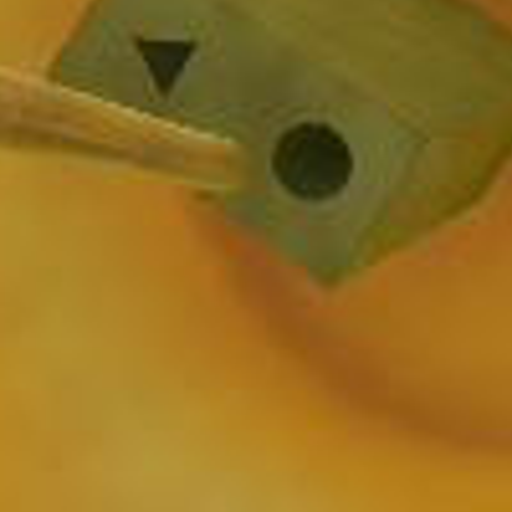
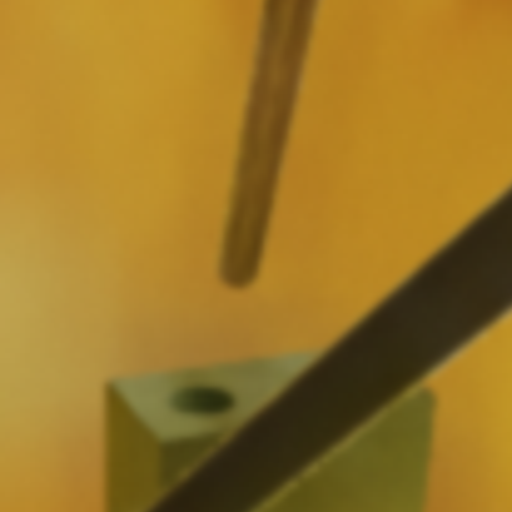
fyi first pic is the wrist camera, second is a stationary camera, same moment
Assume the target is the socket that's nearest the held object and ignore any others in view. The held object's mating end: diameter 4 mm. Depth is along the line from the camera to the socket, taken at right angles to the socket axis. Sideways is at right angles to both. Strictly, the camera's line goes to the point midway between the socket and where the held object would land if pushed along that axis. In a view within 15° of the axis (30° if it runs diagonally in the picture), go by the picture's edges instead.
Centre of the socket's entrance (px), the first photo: x=312, y=162
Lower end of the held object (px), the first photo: x=226, y=167
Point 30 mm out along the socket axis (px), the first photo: x=168, y=233
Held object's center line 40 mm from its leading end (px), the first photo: x=58, y=124
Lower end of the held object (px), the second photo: x=234, y=285
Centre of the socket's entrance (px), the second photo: x=201, y=400
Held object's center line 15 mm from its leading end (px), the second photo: x=269, y=108
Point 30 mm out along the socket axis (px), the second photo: x=211, y=20
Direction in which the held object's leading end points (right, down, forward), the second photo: [-0.21, 0.87, 0.45]
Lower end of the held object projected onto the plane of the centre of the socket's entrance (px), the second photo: x=230, y=391
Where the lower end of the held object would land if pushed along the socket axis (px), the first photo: x=269, y=147
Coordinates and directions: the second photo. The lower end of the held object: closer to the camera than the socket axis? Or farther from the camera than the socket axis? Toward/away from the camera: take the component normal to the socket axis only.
Farther
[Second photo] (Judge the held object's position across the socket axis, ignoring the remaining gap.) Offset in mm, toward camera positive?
-2.1 mm
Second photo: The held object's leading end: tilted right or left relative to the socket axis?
Left
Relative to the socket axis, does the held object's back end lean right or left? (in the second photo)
Right
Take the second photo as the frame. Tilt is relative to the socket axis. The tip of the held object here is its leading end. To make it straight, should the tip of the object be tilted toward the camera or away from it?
The tip should be tilted 10° toward the camera.
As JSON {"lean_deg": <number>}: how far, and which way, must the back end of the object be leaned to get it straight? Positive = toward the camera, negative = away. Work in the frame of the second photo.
{"lean_deg": -10}
